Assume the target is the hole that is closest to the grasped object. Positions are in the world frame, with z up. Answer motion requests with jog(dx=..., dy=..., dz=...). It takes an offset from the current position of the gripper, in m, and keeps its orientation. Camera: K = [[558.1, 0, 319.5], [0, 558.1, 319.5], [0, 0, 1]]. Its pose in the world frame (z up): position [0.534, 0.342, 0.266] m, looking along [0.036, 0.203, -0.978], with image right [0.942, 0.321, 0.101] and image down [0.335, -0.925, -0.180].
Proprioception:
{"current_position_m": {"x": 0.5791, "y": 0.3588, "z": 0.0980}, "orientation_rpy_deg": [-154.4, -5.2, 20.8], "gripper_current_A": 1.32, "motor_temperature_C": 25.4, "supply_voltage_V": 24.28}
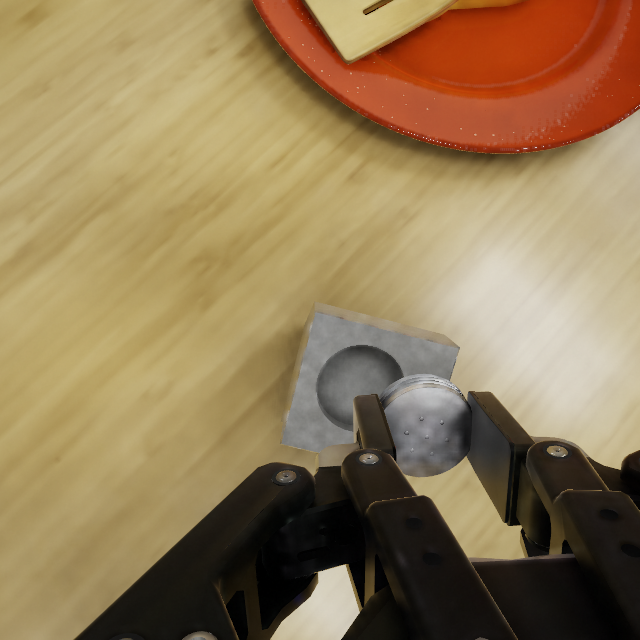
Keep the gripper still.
jog(dx=0.0000, dy=0.0000, dz=0.0000)
